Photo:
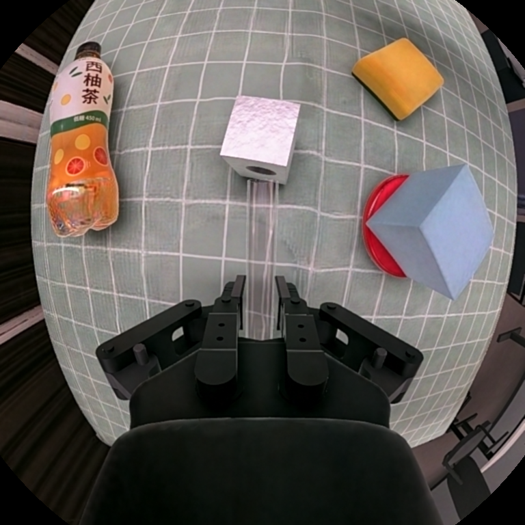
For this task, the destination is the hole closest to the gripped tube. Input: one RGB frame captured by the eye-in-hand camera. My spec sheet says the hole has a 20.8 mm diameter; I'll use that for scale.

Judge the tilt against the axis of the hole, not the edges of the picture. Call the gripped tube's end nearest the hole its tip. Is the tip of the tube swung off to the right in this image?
No.
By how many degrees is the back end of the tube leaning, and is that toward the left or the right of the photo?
11°, toward the right.
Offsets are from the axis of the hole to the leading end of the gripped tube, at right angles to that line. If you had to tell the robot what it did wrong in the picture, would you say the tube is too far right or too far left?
I'd say it's too far right.
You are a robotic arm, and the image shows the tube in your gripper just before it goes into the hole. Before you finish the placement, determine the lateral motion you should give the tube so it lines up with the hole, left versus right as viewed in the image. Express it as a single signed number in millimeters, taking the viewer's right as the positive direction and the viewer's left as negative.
-3 mm
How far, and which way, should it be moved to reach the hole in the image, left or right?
3 mm left
